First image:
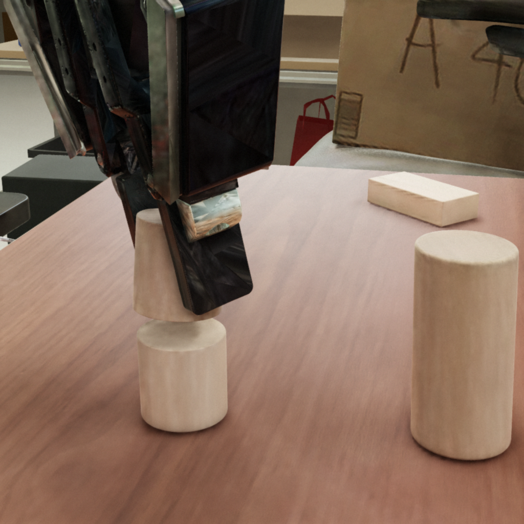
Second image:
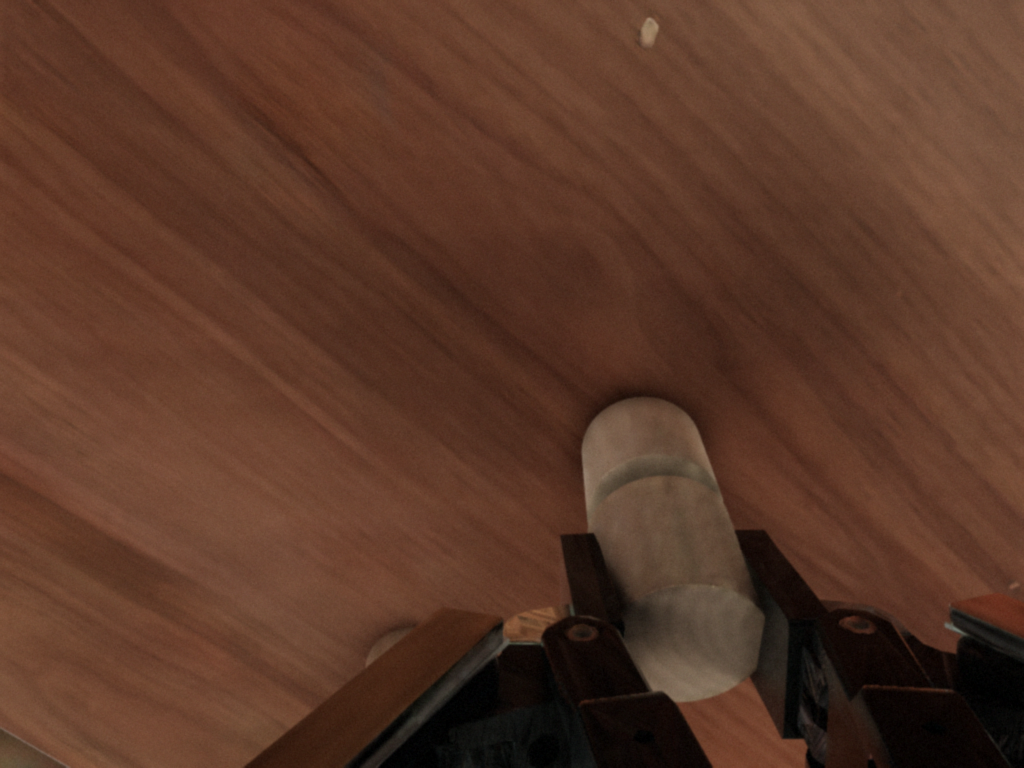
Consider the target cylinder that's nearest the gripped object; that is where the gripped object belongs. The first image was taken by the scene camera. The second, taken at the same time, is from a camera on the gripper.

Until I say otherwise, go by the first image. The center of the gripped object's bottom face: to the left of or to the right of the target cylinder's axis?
left
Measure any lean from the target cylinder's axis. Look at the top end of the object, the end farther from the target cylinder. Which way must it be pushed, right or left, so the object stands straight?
Left
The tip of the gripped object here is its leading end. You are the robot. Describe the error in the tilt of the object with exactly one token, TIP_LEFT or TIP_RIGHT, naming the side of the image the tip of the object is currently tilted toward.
TIP_LEFT
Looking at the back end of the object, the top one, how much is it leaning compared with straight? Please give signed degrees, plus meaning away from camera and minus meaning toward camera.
+5.1°
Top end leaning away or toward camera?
away
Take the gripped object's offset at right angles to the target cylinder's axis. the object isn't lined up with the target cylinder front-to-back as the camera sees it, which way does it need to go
back, away from the camera
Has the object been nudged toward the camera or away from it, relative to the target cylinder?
Toward it
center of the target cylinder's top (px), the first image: [181, 330]
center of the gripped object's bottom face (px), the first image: [177, 307]
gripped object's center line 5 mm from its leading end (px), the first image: [177, 292]
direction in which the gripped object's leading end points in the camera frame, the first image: [-0.06, 0.97, 0.25]
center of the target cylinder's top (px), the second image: [655, 515]
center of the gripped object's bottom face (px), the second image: [658, 532]
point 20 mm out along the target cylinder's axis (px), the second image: [668, 572]
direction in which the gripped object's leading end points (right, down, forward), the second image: [-0.02, -0.49, 0.87]
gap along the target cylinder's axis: 8.6 mm
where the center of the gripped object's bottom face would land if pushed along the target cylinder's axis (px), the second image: [653, 509]
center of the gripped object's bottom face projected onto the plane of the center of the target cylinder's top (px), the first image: [178, 332]
